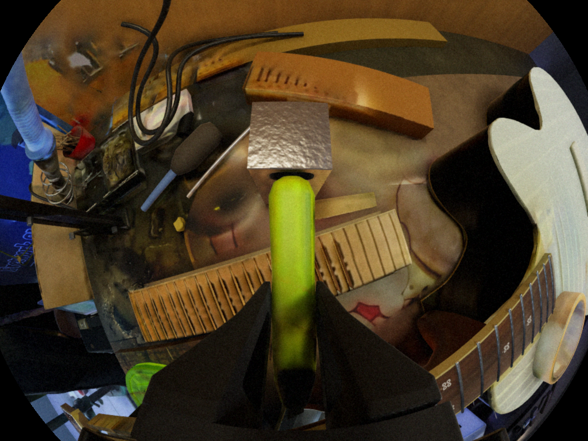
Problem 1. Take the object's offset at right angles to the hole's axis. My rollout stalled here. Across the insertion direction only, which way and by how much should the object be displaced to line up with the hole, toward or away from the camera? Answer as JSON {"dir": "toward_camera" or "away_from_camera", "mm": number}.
{"dir": "away_from_camera", "mm": 4.2}
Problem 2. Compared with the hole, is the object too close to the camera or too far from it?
Too close
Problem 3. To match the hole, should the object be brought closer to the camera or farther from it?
Farther
